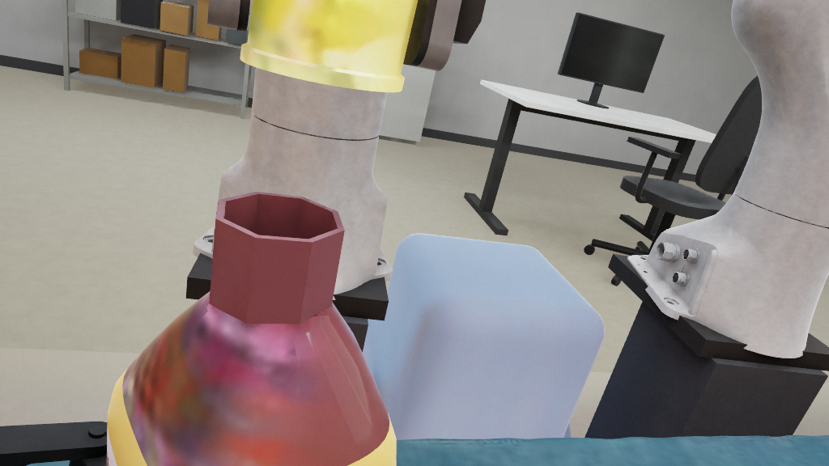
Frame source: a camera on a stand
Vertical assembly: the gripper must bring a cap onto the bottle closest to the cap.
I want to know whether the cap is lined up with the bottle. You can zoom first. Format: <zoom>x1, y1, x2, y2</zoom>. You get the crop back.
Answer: <zoom>0, 0, 400, 400</zoom>
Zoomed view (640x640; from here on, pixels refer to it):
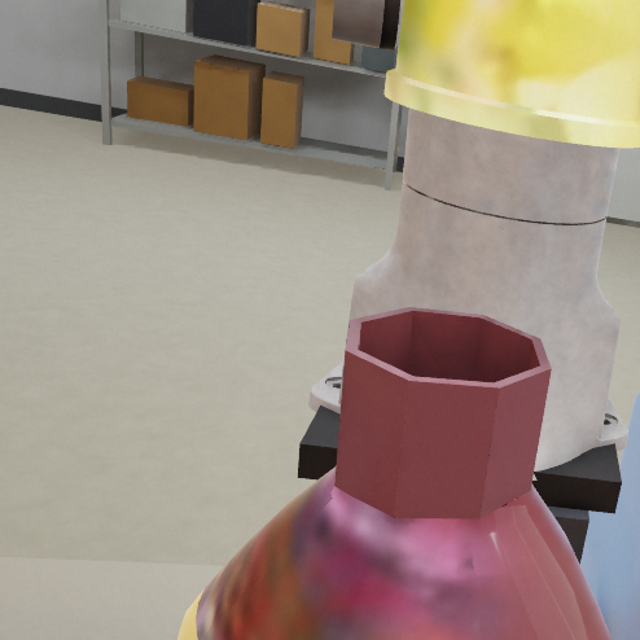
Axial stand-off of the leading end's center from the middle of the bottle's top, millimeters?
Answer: 29.1 mm
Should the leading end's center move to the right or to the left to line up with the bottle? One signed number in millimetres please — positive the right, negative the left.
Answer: -4.7
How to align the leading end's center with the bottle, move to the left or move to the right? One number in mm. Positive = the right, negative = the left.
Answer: -4.7
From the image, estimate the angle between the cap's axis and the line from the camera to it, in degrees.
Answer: 84°
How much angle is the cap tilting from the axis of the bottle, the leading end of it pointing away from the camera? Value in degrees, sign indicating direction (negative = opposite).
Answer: -1
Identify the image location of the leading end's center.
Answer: (517, 122)
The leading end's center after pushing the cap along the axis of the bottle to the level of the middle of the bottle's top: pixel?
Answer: (487, 328)
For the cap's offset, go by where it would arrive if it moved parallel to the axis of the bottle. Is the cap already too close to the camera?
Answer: No
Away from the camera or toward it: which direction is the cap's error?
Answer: Away from the camera.
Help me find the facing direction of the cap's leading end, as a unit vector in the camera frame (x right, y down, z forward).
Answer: [-0.22, 0.91, 0.35]
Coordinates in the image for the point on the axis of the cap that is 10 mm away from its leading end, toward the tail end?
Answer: (529, 41)
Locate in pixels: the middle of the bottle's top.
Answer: (450, 343)
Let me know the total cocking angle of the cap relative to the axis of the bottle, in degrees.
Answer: 1°
